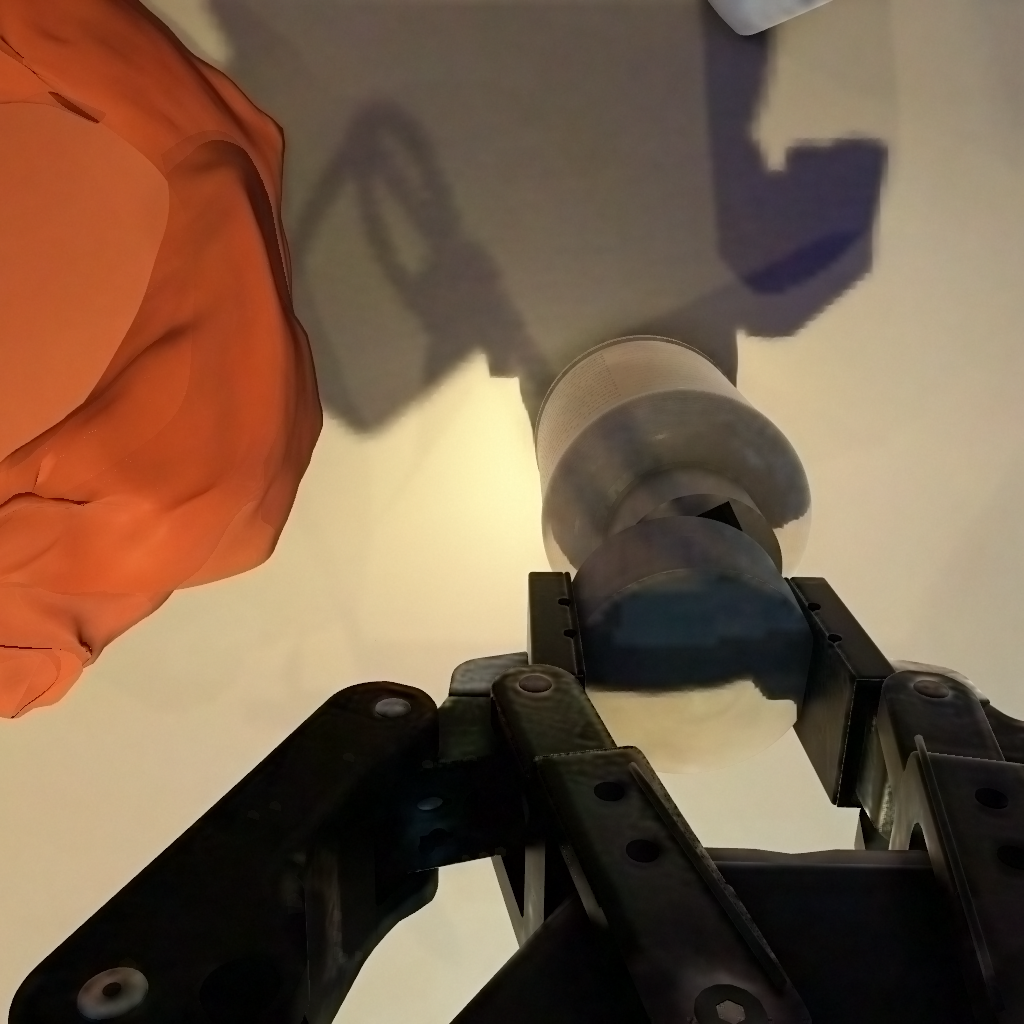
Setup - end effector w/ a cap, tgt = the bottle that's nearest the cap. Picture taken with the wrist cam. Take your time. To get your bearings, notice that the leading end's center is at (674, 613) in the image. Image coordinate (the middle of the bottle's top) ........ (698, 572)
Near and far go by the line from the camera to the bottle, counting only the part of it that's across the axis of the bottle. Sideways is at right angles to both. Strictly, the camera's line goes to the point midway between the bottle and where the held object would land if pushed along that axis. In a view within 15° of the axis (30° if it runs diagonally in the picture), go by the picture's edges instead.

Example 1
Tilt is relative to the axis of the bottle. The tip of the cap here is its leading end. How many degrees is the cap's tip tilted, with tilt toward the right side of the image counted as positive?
3°
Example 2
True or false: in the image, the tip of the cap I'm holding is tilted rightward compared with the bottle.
True
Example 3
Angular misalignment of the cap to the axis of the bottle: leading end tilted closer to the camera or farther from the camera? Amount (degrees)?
Closer, 5°
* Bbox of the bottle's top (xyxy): [614, 493, 783, 646]
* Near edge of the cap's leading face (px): (636, 524)
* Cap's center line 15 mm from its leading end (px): (687, 663)
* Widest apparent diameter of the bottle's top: 170 px
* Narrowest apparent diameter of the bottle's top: 151 px
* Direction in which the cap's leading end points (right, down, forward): [0.01, -0.44, 0.90]
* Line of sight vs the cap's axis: 33°
